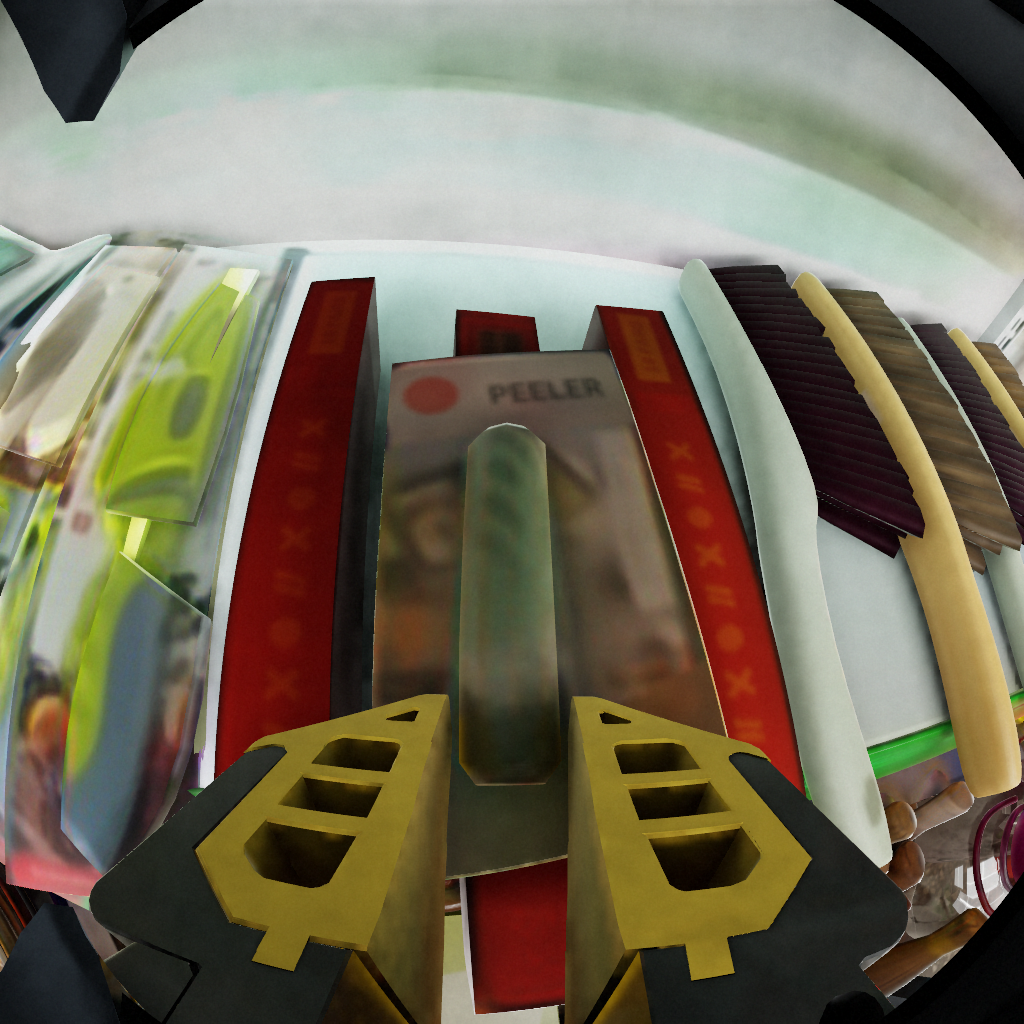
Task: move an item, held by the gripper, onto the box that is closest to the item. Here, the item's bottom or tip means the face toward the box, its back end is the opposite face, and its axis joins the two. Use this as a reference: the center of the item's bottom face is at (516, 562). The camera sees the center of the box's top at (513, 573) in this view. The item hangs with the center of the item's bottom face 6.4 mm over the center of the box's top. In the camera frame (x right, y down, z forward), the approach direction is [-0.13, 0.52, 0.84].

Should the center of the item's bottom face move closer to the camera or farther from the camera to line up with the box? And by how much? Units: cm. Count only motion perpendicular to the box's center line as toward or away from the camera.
farther, 0.02 cm
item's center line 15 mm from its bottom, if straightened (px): (526, 531)
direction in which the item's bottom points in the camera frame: [0.00, 0.53, 0.85]
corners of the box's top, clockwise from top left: (453, 309), (535, 313), (614, 998), (473, 1016)
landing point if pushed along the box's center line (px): (513, 574)
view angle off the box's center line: 26°
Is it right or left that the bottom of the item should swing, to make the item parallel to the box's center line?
left
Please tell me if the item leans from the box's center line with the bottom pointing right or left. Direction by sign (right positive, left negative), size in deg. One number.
7
